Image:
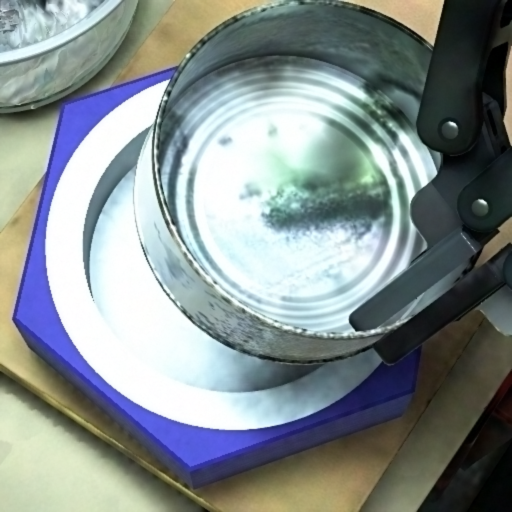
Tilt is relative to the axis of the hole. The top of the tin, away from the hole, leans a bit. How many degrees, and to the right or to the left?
12° to the right

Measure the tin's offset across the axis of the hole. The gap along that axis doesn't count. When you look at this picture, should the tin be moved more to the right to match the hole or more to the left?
left

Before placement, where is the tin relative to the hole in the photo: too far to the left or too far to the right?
It's too far to the right.

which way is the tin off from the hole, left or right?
right
